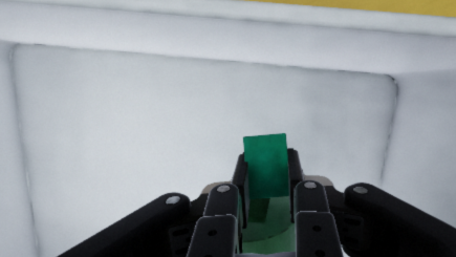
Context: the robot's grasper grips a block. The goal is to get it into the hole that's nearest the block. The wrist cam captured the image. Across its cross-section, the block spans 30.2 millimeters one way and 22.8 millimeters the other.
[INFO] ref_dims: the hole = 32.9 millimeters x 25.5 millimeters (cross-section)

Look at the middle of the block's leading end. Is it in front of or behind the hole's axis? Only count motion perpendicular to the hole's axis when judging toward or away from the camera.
In front

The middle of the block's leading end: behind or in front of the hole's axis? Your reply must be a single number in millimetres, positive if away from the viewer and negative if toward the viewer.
-5.3

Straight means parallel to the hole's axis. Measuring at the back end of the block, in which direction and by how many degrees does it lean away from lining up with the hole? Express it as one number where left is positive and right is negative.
+4°

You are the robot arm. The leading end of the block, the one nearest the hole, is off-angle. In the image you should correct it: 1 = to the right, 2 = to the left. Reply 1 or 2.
2

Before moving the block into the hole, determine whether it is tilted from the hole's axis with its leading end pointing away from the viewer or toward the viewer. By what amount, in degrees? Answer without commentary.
17° toward

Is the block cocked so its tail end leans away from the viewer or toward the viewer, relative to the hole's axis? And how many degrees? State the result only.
17° away

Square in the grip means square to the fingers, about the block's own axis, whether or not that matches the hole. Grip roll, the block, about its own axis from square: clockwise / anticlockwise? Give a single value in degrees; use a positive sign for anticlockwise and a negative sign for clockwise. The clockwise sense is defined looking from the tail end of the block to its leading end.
-1

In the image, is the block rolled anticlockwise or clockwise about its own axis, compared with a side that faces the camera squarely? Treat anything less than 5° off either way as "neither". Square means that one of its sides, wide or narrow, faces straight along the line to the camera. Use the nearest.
neither

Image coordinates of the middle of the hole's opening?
(247, 205)

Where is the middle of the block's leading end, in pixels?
(270, 191)

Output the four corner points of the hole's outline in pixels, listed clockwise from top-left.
(233, 190), (271, 192), (264, 223), (218, 220)

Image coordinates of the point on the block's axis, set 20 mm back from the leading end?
(267, 156)

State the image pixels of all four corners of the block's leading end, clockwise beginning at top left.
(253, 188), (288, 185), (291, 196), (247, 199)

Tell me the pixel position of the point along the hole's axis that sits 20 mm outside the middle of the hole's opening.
(246, 174)

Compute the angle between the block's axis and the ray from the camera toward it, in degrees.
78

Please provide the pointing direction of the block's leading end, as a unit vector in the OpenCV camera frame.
[0.09, 0.99, -0.07]

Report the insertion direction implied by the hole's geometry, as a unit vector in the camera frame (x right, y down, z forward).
[0.00, 0.98, 0.21]

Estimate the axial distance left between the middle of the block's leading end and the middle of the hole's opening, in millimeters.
11.2

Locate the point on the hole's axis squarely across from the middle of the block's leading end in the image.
(247, 188)

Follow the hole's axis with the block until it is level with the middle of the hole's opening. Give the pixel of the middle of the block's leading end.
(270, 209)
